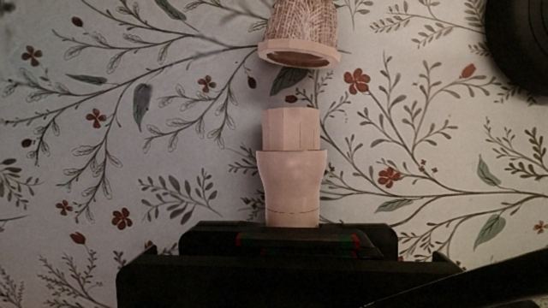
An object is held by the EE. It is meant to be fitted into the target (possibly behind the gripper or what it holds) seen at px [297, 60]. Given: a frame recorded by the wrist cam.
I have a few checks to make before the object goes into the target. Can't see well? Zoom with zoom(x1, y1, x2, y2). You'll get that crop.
zoom(140, 10, 390, 260)
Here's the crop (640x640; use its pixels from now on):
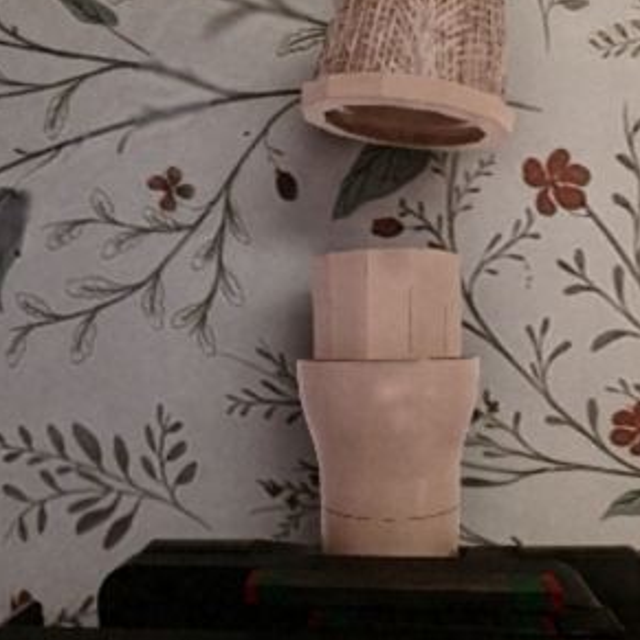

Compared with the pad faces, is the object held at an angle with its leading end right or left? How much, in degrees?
0°

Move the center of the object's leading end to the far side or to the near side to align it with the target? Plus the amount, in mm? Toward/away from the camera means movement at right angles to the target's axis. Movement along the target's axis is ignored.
Hard to tell from this view: probably between 2 mm to the near side and 8 mm to the far side. I'd look again from closer, or from another side.

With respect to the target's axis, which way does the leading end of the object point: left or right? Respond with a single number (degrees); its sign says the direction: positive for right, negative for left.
-9

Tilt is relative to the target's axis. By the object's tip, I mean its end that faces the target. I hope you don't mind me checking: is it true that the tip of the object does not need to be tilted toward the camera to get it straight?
No

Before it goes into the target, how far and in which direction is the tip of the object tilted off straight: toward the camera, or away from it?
7° away from the camera
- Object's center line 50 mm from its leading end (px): (388, 457)
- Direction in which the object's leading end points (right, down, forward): [-0.02, -1.00, -0.04]
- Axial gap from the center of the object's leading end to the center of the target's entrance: 32 mm
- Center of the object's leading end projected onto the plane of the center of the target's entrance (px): (404, 126)
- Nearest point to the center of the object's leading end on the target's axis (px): (385, 259)
